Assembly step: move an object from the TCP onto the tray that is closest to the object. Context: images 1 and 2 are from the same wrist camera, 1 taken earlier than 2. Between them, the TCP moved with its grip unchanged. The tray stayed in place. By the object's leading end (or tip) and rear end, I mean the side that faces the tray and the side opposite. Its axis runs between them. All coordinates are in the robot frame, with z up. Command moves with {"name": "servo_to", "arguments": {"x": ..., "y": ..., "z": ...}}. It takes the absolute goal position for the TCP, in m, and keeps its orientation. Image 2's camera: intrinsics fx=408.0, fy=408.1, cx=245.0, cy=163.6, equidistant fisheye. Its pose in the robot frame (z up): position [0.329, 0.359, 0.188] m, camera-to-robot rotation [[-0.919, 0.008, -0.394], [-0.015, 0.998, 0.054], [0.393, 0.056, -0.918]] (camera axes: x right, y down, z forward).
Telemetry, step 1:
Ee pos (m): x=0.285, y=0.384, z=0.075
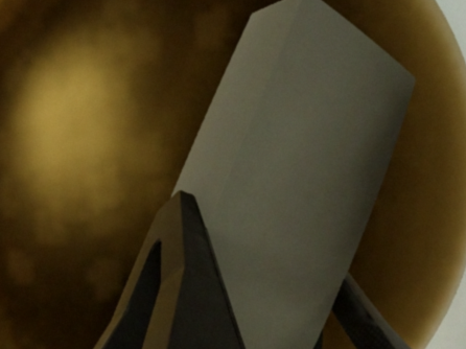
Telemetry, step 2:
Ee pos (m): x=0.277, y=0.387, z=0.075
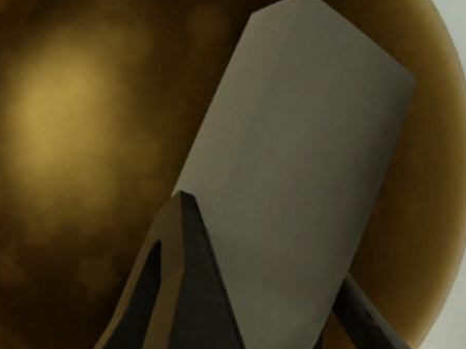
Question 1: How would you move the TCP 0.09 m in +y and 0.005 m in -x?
{"name": "servo_to", "arguments": {"x": 0.272, "y": 0.477, "z": 0.075}}
